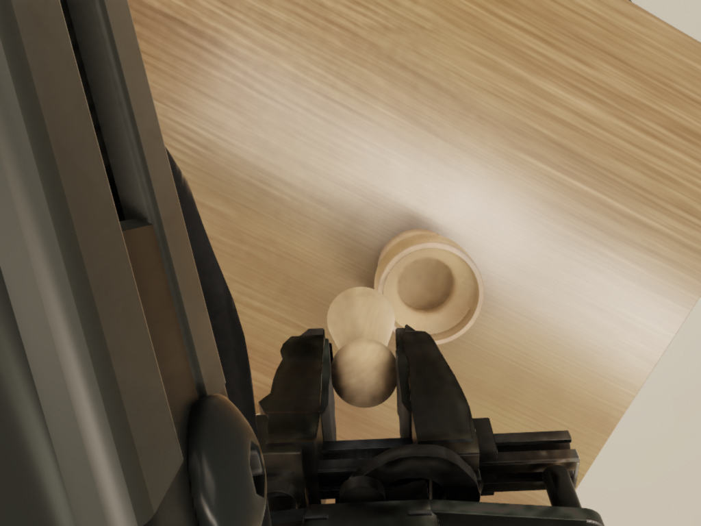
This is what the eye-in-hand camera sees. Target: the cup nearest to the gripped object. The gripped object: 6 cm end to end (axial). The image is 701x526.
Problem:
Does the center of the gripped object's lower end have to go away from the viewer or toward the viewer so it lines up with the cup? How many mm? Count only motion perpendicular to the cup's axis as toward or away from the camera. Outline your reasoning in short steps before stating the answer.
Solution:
Leading end at (360, 319), cup at (430, 295)
Gap along the axis ≈ 48.2 mm
Pushed straight in, it lands at (359, 286)
Its miss has a component of 26.2 px toward the viewer
Scale that way ≈ 2.19 px/mm
Offset = 26.2 / 2.19 = 12.0 mm
So: Away, 12.0 mm

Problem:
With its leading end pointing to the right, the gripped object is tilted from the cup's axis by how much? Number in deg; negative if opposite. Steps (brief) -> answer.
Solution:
Leading end at (360, 319)
50 mm back along its center line: (364, 373)
If it were straight, that would be at (363, 370)
The difference has a component of 0.0 px to the right
At about 3.4 px/mm, that's 0.0 / 3.4 = 0.0 mm
Its rear end leans asin(0.0 / 50) = 0° that way
So: 0

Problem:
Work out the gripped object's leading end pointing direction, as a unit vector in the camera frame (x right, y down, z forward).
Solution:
[-0.01, -0.23, 0.97]

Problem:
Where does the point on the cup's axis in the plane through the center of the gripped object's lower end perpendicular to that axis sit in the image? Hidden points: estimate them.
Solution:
(446, 329)
